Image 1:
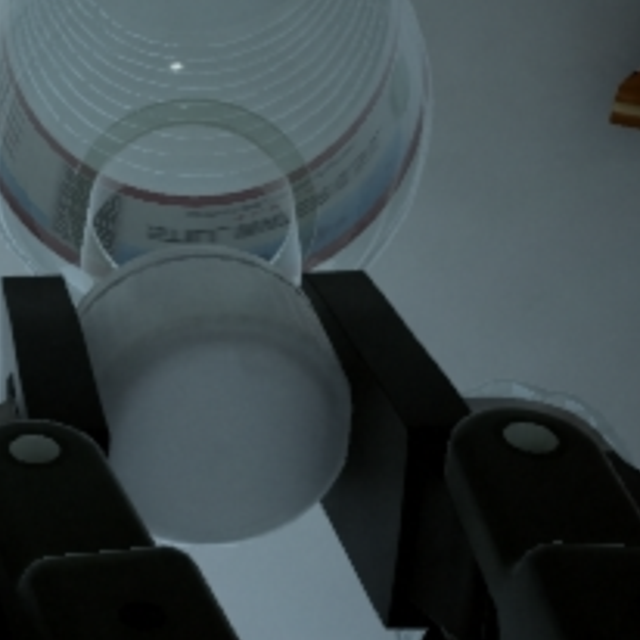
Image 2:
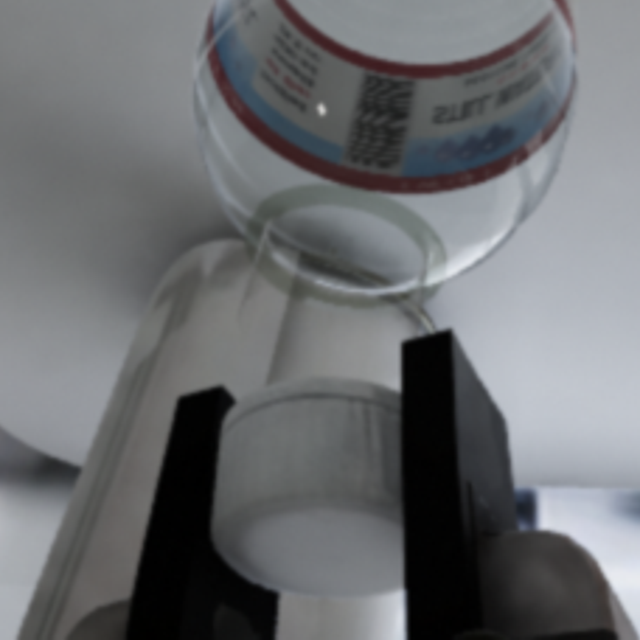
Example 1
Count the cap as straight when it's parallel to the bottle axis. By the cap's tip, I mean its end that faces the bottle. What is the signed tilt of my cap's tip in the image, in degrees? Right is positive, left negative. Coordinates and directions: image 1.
-10°

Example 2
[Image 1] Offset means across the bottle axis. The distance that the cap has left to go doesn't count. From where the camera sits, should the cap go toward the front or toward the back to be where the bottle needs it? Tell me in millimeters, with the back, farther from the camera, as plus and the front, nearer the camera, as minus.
-5.9 mm

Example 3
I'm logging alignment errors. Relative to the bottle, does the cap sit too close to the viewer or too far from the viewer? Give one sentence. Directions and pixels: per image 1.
It sits too far from the viewer.

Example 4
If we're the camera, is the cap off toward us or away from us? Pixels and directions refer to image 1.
away from us
